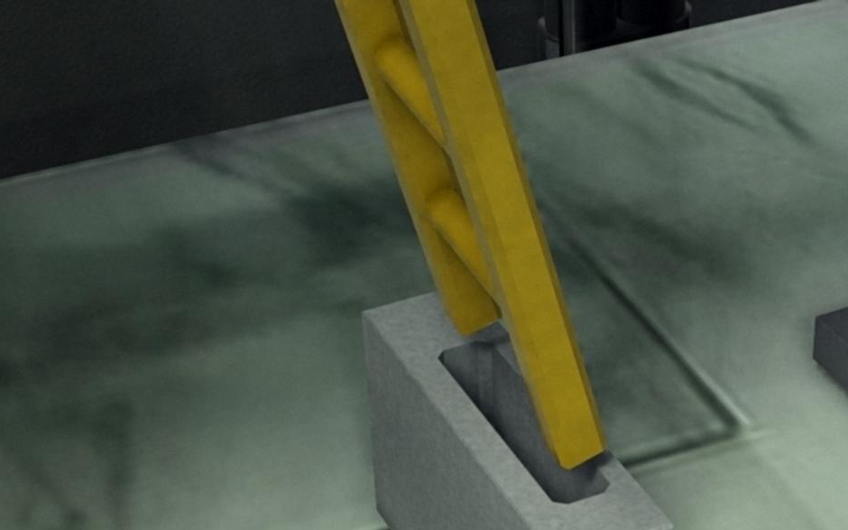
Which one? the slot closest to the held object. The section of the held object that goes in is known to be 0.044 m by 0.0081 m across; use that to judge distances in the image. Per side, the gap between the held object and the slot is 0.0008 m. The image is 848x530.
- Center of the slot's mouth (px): (520, 418)
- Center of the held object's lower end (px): (525, 382)
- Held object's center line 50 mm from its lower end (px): (446, 142)
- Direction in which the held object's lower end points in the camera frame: [0.24, 0.69, 0.69]
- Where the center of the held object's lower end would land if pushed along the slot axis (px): (526, 405)
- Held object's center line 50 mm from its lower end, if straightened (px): (518, 99)
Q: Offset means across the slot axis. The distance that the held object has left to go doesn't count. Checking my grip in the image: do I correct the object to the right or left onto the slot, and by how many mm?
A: Left, 1.0 mm
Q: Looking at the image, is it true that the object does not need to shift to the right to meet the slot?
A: Yes
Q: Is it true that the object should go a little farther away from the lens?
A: No
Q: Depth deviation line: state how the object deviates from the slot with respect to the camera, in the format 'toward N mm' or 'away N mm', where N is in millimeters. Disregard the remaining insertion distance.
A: away 3.4 mm
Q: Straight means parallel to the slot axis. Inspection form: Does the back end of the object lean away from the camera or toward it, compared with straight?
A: The back end leans 10.4° toward the camera.
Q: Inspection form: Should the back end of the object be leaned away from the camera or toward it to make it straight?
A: The back end should be leaned 10.4° away from the camera.
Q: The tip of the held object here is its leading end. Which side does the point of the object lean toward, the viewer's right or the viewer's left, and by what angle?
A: The viewer's right, 11.9°
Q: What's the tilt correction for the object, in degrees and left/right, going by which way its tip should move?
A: 11.9° left
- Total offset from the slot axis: 3.5 mm
